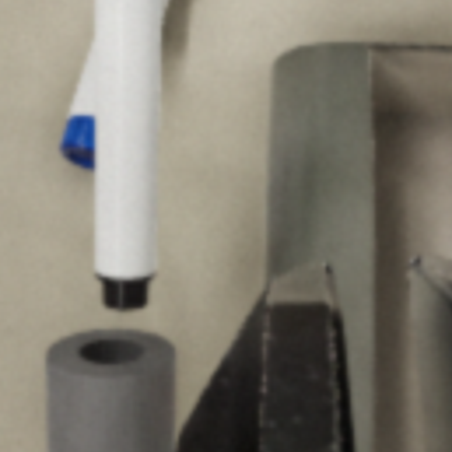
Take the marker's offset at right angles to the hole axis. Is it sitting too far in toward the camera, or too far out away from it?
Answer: Too far out away from it
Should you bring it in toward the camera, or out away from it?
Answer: In toward the camera
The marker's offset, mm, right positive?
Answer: 2.0 mm
